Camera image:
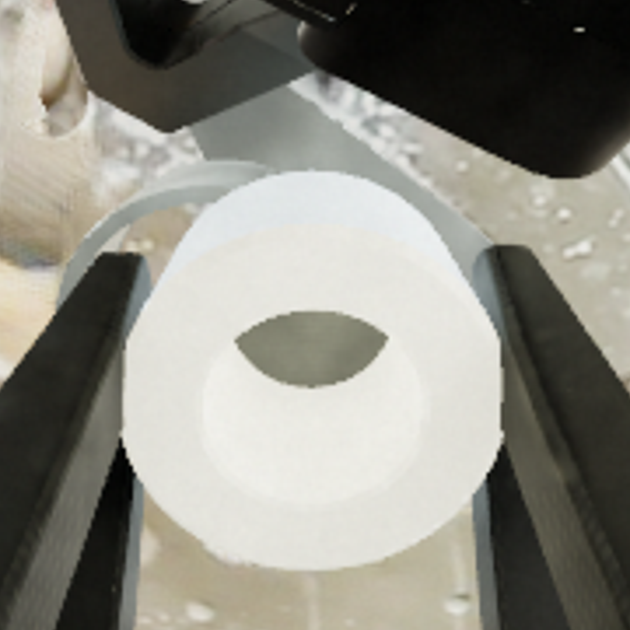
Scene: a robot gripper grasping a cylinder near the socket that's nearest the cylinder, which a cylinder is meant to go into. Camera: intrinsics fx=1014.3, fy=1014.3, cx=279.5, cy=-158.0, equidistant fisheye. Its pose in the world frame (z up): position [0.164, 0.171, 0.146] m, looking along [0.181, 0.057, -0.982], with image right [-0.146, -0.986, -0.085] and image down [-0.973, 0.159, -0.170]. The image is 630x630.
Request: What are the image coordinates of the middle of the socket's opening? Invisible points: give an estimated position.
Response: [211, 341]

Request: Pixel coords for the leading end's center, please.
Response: [311, 310]

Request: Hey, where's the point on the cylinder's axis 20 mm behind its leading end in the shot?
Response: [312, 367]

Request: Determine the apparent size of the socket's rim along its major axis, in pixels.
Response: 290

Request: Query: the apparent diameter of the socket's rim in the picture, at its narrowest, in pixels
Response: 261

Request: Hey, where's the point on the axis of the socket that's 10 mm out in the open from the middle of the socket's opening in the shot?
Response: [197, 368]

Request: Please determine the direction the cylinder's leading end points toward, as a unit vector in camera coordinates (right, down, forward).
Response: [0.02, 0.17, 0.99]

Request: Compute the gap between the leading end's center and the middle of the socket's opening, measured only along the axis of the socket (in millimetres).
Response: 2

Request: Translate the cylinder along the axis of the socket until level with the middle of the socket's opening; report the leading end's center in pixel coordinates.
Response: [311, 306]

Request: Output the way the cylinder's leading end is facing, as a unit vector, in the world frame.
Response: [0.01, 0.06, -1.00]

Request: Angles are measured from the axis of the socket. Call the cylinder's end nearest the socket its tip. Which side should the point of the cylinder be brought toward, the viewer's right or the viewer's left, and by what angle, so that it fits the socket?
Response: The viewer's right, 3°

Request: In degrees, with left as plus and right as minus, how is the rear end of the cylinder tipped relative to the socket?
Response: -3°

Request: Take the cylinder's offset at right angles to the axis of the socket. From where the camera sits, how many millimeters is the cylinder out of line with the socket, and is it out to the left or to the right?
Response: 10 mm, to the right

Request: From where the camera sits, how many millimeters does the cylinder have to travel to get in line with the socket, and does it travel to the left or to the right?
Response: 10 mm, to the left

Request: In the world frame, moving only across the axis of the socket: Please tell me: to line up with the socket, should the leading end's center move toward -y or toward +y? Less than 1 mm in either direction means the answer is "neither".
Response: +y

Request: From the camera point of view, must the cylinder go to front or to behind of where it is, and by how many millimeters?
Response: To behind, 8 mm

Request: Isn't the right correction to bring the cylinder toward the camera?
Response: No

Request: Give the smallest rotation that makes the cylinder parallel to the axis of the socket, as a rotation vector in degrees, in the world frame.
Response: [-3, 1, 0]

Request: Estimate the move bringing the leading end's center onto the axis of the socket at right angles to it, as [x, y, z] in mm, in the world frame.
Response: [-3.1, 12.6, 0.0]
